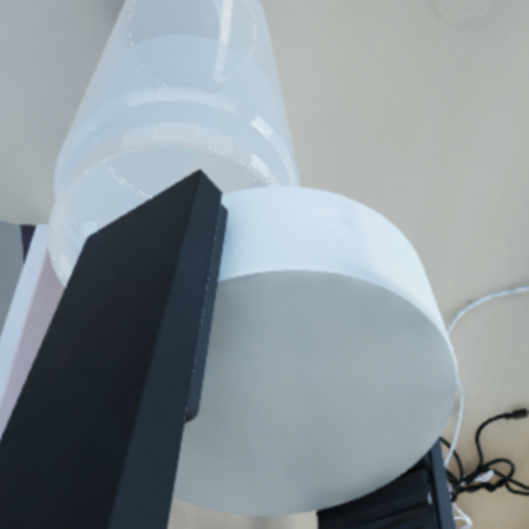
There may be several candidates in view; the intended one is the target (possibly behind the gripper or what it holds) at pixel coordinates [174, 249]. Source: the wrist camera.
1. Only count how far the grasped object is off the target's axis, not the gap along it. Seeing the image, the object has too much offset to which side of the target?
The right
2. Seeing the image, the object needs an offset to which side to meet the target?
The left
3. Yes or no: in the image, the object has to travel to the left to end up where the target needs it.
Yes
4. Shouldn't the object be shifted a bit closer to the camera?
No
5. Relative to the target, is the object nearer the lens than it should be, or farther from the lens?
Nearer
